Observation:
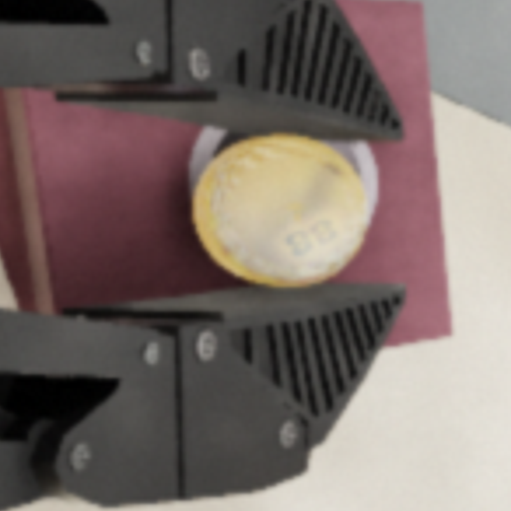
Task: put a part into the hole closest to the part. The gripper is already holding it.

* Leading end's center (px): [275, 210]
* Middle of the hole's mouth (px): [289, 182]
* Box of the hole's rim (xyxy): [209, 108, 361, 254]
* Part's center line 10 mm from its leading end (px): [285, 211]
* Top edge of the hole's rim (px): [286, 107]
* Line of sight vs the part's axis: 11°
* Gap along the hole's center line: 13.0 mm
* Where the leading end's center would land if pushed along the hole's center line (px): [256, 210]
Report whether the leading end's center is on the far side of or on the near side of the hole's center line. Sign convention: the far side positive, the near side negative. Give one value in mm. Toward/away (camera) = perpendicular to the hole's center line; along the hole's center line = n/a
-7.3
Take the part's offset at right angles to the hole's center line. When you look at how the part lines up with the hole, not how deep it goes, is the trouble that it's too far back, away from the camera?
No
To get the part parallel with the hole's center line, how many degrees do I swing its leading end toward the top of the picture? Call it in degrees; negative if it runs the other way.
0
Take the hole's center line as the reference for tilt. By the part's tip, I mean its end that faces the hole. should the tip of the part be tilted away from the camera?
no
